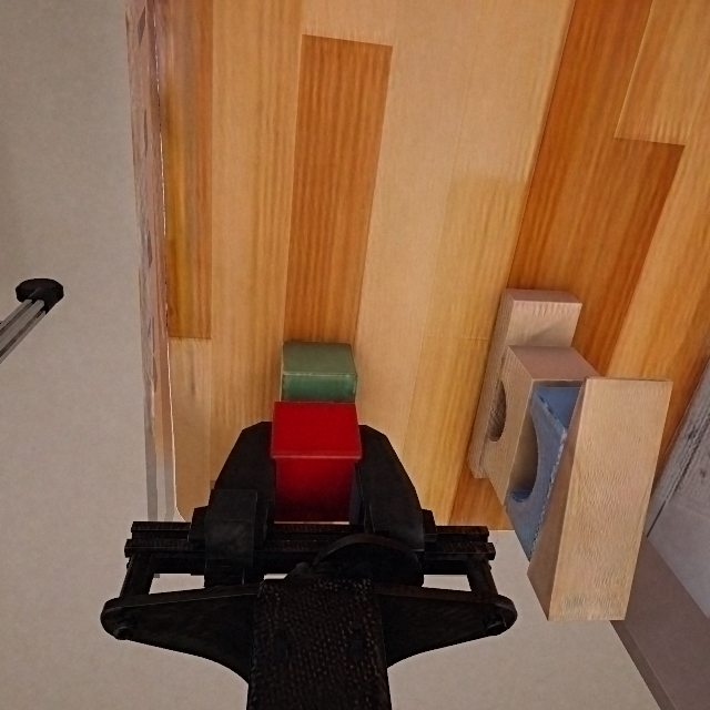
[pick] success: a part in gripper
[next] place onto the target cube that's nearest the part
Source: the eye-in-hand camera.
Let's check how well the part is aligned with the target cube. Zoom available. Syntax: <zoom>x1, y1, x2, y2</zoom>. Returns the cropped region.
<zoom>220, 340, 410, 530</zoom>
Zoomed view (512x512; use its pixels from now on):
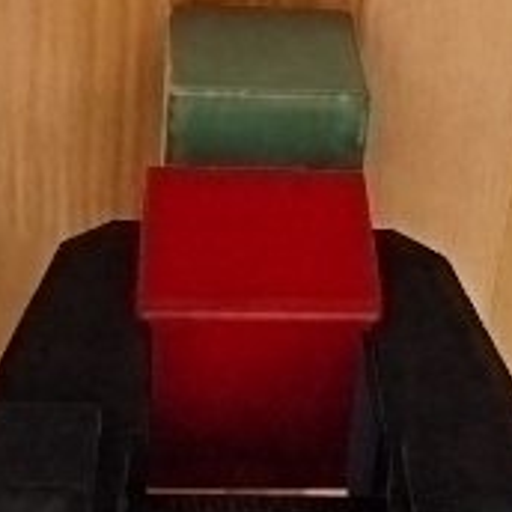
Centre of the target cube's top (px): [263, 180]
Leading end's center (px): [249, 254]
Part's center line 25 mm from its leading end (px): [253, 383]
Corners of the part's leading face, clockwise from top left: [145, 159], [364, 165], [345, 341], [141, 338]
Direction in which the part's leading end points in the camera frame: [-0.08, -0.51, 0.86]
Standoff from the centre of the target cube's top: 22.0 mm
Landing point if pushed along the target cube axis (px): [243, 168]

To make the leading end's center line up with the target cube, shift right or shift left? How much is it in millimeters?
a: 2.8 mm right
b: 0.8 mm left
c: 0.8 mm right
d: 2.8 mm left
a

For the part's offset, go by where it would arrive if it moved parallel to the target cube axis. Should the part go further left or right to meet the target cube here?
right

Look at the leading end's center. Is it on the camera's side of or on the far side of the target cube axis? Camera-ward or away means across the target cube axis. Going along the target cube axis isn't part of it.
Camera's side

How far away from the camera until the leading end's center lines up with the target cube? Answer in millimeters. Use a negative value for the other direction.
2.4

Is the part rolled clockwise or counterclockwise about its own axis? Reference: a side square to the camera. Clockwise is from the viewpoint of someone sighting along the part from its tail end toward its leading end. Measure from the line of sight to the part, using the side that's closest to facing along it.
Clockwise

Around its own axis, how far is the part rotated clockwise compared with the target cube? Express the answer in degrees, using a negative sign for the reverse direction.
-1

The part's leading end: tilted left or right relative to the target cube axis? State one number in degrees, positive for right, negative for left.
2

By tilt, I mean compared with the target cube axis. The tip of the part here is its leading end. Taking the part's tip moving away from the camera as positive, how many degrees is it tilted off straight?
-3°

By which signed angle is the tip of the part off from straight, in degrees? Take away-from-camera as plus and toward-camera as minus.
-3°
